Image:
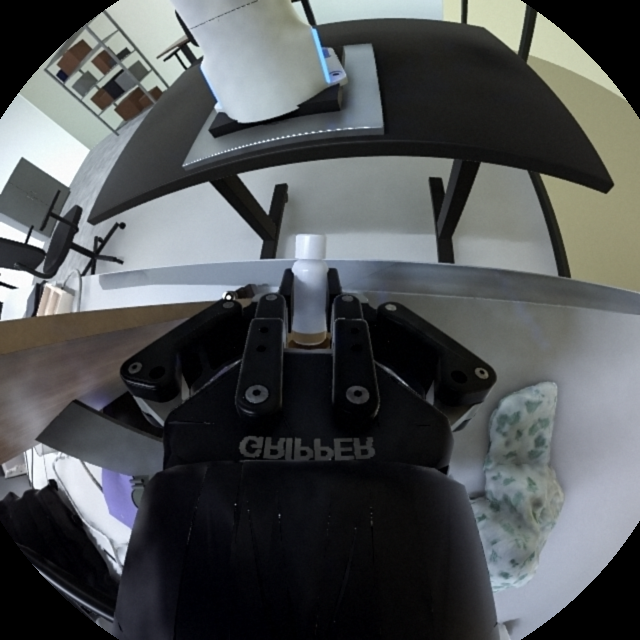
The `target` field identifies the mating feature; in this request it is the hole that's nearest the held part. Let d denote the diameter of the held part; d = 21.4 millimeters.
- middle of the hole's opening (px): [309, 343]
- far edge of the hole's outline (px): [308, 334]
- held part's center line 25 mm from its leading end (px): [309, 299]
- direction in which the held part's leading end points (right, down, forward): [-0.04, 0.96, 0.29]
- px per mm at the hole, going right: 1.6
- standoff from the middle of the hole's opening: 2.3 mm
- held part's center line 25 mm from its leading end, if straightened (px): [304, 300]
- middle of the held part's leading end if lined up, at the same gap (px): [308, 340]
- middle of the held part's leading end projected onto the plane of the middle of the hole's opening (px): [308, 342]

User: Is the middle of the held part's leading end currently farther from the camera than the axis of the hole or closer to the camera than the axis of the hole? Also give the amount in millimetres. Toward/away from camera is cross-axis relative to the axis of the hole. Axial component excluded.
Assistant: 0.7 mm farther

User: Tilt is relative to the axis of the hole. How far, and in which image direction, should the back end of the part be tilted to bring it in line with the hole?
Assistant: 7° to the left
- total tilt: 8°
